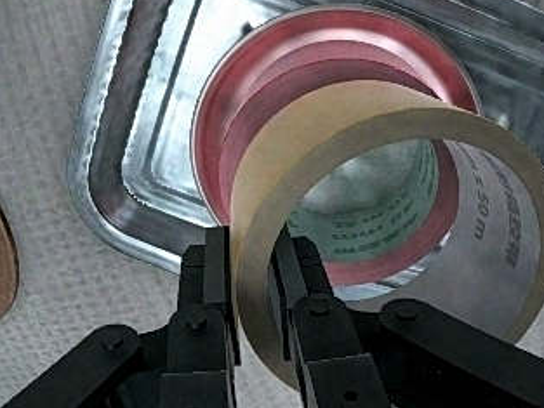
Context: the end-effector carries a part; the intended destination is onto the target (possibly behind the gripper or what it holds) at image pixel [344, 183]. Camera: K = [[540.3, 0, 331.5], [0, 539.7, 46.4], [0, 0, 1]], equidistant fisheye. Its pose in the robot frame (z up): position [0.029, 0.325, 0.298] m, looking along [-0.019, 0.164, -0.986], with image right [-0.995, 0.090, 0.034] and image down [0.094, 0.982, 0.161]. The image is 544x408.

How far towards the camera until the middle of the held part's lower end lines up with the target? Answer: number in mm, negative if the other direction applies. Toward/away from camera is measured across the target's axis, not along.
-1.0
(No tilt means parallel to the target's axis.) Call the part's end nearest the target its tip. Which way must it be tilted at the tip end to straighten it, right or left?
right
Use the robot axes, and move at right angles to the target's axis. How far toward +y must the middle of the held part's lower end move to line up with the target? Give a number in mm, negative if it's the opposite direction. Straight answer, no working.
1.4
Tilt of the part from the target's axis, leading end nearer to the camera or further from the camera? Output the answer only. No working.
Further
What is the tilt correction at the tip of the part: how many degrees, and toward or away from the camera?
4° toward the camera
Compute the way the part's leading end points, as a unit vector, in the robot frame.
[0.17, 0.09, -0.98]
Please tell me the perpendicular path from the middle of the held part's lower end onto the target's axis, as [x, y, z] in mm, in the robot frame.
[4.3, 1.4, 0.0]
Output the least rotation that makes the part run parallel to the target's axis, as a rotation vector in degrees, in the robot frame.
[-5, 10, 0]
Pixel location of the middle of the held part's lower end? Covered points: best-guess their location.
[360, 207]
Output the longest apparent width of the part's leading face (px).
254 px
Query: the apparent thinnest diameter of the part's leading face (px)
229 px
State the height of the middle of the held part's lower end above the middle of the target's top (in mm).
25.7 mm
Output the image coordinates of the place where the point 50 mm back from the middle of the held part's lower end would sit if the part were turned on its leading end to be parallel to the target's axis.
[376, 287]
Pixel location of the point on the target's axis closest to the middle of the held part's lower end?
[349, 212]
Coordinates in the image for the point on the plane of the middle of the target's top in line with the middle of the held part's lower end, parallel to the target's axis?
[355, 179]
